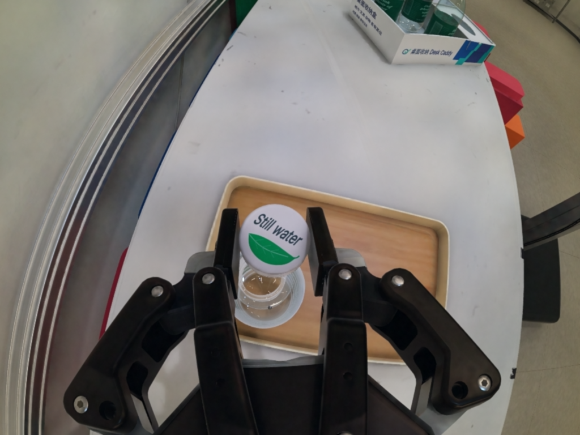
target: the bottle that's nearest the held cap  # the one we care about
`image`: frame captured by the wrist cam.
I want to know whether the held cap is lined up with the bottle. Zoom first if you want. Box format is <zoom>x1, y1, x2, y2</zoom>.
<zoom>180, 180, 340, 340</zoom>
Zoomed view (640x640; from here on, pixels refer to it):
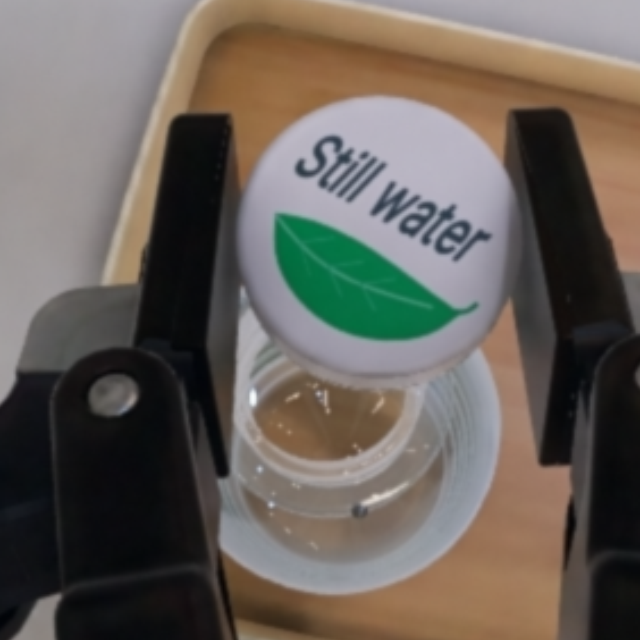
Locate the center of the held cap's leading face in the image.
[377, 256]
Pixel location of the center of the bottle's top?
[323, 374]
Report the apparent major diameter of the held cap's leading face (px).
269
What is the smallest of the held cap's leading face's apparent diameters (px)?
262
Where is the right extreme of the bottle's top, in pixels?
[427, 376]
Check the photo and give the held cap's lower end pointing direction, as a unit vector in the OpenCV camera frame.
[-0.07, 0.27, 0.96]
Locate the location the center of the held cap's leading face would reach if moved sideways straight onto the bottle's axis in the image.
[322, 367]
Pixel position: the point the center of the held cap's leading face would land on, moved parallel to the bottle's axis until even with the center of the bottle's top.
[376, 267]
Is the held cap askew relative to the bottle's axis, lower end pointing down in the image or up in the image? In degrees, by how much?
4° up
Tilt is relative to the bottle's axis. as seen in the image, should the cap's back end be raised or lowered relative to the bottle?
it should be raised.
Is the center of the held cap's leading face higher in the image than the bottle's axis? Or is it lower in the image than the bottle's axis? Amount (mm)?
14 mm higher
